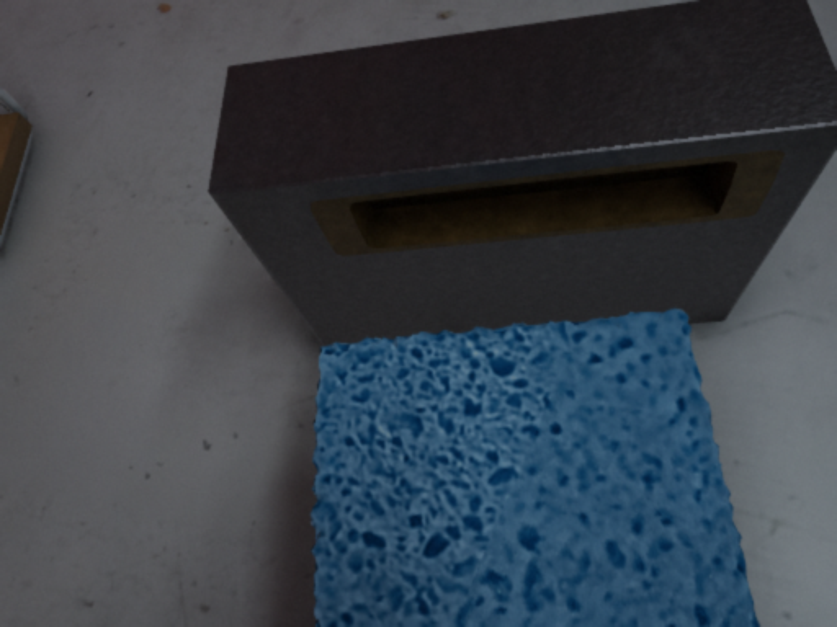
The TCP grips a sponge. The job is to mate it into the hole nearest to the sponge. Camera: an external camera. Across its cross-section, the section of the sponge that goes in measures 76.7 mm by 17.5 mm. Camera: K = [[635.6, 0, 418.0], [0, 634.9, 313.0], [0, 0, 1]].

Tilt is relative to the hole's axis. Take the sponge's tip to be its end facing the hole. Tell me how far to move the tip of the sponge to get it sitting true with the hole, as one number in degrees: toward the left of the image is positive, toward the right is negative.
-2°
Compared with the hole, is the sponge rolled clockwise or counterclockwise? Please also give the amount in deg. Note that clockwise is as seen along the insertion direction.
clockwise, 1 degree
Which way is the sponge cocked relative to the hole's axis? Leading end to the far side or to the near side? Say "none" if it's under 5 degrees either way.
none
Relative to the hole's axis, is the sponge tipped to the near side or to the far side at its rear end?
far side
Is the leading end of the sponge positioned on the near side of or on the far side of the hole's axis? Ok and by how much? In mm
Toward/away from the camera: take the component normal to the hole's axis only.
far side, 12 mm
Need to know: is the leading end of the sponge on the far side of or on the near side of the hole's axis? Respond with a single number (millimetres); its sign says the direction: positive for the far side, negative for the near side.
12
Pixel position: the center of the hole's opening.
(536, 208)
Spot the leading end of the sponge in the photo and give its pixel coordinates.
(497, 334)
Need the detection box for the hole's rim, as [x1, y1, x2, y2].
[346, 159, 743, 249]
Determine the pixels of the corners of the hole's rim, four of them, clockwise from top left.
(346, 201), (743, 159), (717, 215), (367, 249)
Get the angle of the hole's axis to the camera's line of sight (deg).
55 degrees
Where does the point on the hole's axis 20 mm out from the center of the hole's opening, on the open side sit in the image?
(546, 291)
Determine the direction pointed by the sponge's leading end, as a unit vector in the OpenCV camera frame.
[-0.06, -0.92, 0.39]
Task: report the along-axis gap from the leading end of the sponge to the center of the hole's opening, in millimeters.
23 mm
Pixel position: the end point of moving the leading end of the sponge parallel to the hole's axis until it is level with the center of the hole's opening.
(490, 244)
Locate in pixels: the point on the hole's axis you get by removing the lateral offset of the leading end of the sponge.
(548, 304)
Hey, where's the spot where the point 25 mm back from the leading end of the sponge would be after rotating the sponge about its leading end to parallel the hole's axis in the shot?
(506, 448)
